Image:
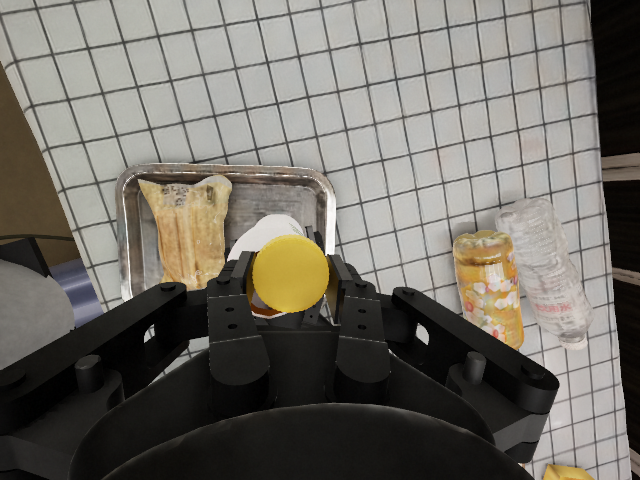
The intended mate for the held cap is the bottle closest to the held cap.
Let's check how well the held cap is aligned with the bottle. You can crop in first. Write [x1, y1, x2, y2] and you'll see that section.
[190, 190, 370, 370]
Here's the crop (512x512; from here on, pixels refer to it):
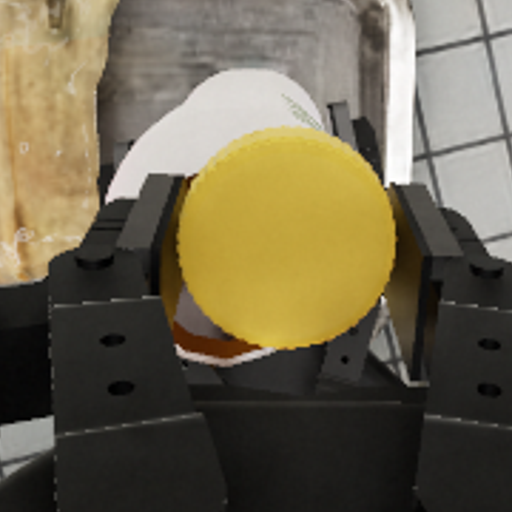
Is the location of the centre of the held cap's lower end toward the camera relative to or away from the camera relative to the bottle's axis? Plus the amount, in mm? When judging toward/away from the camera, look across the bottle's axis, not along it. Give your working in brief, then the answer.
Leading end at (287, 228), bottle at (223, 283)
Gap along the axis ≈ 4.6 mm
Pushed straight on, it lands at (286, 222)
Its miss has a component of 64.9 px toward the camera
Scale that way ≈ 4.95 px/mm
Offset = 64.9 / 4.95 = 13.1 mm
Final answer: 13.1 mm toward
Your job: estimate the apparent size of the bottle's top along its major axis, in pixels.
176
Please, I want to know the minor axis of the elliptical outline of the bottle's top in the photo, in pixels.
164
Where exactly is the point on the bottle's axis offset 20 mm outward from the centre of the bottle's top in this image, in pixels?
(216, 319)
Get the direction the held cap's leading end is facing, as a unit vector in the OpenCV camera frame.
[-0.12, -0.14, 0.98]
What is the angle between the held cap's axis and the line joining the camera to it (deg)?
14
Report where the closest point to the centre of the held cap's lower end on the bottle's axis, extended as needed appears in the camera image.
(222, 291)
